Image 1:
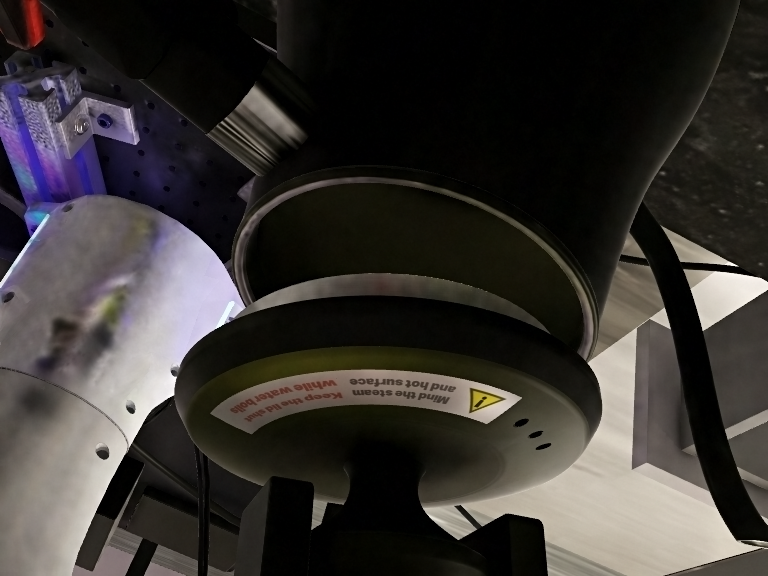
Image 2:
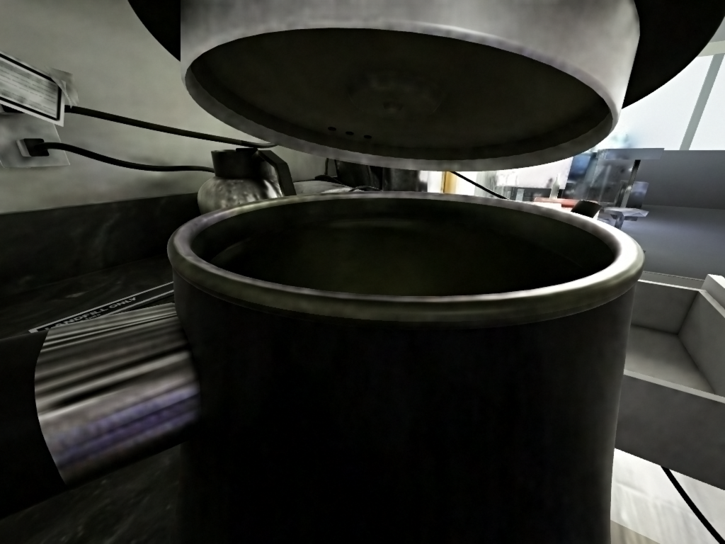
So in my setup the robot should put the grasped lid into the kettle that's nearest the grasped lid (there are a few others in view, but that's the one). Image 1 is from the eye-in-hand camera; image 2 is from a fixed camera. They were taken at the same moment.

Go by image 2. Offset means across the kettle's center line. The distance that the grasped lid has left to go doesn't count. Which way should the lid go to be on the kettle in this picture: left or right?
right
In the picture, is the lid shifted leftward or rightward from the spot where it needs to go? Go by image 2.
It's shifted leftward.
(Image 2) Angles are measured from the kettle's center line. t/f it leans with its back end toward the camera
false
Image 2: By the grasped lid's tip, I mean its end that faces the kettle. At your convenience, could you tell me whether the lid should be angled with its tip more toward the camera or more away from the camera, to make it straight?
Away
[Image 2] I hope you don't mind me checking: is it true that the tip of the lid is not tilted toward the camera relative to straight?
No
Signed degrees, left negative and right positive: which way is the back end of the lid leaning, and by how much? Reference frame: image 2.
+6°
